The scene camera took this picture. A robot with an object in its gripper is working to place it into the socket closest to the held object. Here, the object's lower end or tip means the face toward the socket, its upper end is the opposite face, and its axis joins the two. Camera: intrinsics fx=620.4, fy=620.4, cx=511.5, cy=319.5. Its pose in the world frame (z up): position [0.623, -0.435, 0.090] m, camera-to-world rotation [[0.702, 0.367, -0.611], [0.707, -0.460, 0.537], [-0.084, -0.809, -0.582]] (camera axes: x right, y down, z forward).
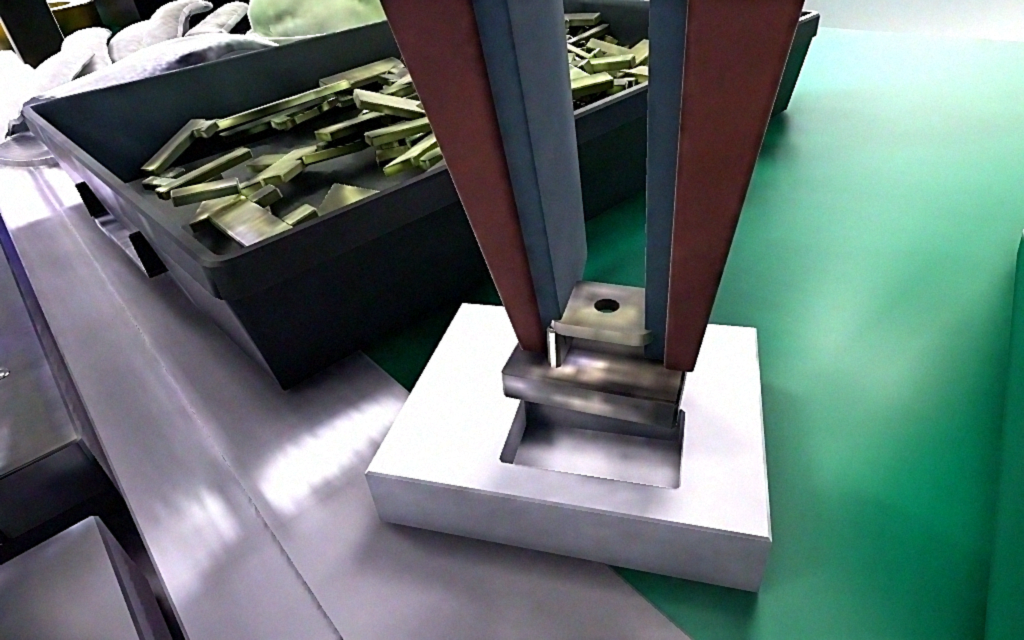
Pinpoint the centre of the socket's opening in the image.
(594, 435)
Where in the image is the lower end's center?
(597, 380)
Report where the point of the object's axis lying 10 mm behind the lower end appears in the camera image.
(597, 329)
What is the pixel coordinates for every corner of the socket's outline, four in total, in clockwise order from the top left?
(524, 390), (685, 409), (680, 489), (497, 461)
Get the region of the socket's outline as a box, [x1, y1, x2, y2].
[497, 390, 685, 489]
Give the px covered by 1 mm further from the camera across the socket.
4.4
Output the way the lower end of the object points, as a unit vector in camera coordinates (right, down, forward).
[0.07, 0.82, 0.57]
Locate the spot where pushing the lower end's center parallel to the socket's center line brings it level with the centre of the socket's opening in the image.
(597, 425)
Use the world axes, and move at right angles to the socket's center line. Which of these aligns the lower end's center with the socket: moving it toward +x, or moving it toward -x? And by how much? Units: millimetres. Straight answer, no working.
1.0 mm +x
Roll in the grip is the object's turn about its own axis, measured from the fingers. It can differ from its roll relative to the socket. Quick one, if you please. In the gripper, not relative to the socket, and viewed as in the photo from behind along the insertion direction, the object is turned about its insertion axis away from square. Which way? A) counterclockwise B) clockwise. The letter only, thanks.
B
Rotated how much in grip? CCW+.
-4°
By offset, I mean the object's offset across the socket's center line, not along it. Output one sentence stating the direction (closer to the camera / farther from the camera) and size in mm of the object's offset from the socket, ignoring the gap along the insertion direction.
The object is 2.1 mm farther from the camera.
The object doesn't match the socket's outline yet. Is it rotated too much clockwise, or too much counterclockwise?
It's rotated too much clockwise.
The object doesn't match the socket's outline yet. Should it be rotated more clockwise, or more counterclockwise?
It should be rotated more counterclockwise.
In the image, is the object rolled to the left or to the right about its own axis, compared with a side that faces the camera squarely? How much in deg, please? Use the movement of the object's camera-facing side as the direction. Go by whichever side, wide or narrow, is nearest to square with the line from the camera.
13° left
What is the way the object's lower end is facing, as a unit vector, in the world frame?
[0.00, -0.02, -1.00]
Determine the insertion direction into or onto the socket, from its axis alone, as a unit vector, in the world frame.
[0.00, 0.00, -1.00]
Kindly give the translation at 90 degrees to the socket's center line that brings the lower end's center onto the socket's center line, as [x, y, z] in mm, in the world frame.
[1.0, -1.9, 0.0]
